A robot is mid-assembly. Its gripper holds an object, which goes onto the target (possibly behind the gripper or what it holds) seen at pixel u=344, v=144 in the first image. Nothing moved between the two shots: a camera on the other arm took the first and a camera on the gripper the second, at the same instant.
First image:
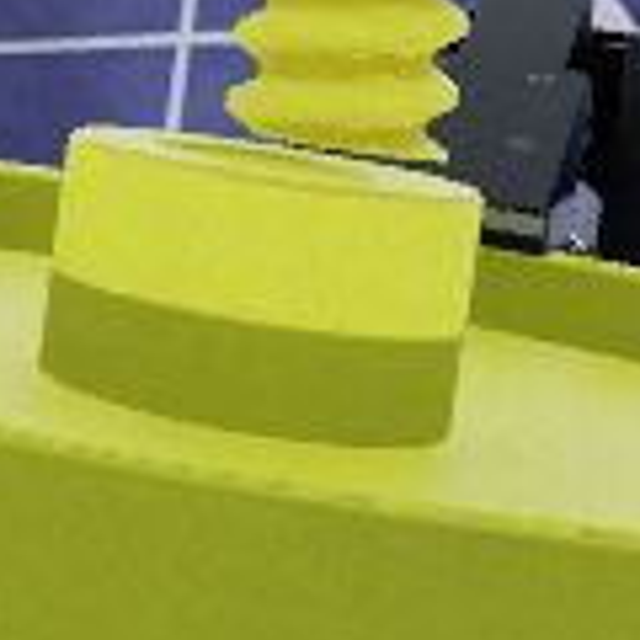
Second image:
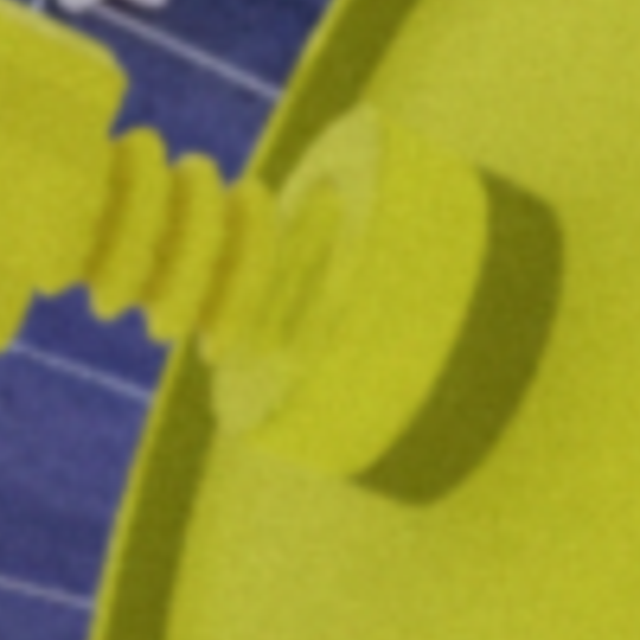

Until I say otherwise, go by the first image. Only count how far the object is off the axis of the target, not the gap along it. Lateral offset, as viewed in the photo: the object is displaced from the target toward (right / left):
Left
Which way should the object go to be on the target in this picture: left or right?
right
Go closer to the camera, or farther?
Closer.
